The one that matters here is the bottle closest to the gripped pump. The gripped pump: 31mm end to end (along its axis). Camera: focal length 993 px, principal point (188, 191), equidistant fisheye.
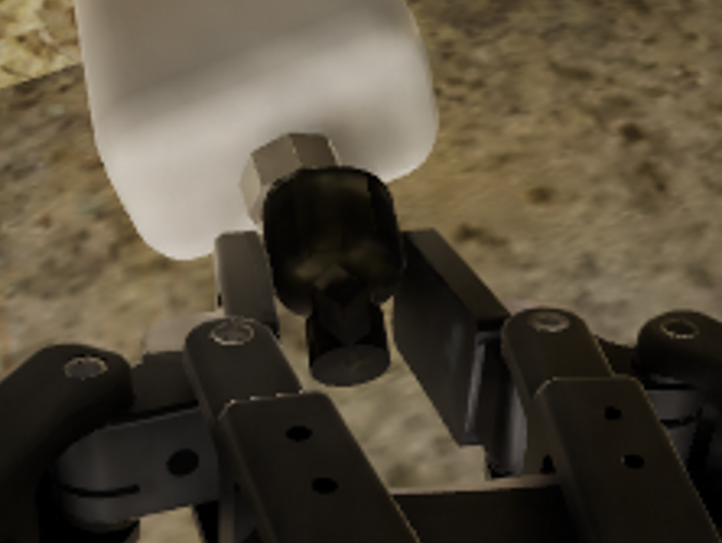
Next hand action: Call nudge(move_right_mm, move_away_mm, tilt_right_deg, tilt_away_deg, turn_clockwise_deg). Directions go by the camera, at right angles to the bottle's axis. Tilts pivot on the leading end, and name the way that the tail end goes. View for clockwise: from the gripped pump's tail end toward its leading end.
nudge(-3.9, 3.9, 9, -4, 0)
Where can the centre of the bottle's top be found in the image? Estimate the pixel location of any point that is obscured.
(302, 205)
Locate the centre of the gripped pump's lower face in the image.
(327, 210)
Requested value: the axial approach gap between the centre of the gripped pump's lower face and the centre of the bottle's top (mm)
6 mm
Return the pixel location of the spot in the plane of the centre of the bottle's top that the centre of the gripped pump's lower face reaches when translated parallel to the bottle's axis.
(317, 184)
